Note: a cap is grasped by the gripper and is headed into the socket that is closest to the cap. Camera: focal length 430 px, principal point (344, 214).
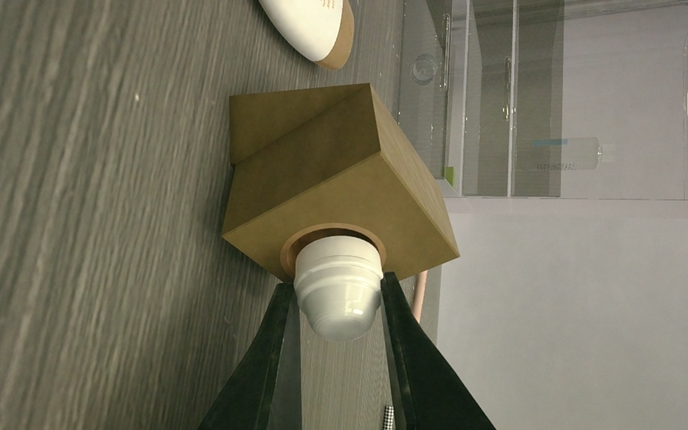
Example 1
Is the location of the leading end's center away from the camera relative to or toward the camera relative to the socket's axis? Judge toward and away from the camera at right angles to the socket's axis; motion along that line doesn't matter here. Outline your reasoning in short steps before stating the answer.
Leading end at (338, 262), socket at (333, 259)
Gap along the axis ≈ 0.5 mm
Pushed straight in, it lands at (338, 261)
Its miss has a component of 3.0 px away from the camera
Scale that way ≈ 1.56 px/mm
Offset = 3.0 / 1.56 = 1.9 mm
=> Away

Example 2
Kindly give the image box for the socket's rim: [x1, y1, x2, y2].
[286, 227, 379, 286]

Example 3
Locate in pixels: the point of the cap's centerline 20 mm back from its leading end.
(340, 306)

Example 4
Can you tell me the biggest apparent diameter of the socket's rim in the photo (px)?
93 px

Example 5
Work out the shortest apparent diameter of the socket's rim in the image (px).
58 px

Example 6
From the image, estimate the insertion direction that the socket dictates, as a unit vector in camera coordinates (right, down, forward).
[-0.04, -0.71, 0.70]

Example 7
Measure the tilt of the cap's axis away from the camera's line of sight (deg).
53°

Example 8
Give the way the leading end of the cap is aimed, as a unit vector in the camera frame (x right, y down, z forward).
[-0.06, -0.73, 0.69]

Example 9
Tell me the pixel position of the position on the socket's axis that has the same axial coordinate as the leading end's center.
(333, 260)
